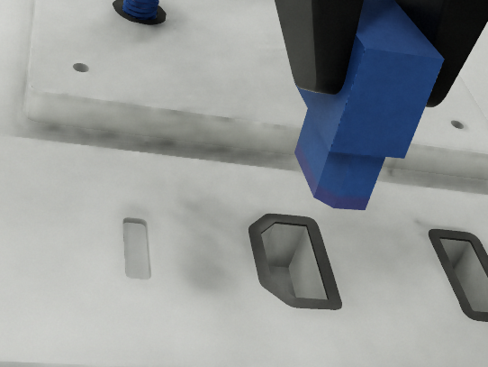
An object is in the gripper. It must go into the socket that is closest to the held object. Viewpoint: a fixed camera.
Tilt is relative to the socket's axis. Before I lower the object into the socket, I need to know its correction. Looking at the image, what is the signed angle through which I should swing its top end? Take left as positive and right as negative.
-4°

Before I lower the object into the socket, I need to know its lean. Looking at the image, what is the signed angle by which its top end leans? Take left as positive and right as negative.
4°

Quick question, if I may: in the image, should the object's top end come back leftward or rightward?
It should come back 4° rightward.

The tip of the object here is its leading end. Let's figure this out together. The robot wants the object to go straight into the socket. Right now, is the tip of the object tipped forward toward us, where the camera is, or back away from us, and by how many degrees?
Forward toward us, 4 degrees.

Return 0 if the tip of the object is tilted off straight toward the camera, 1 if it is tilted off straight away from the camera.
0
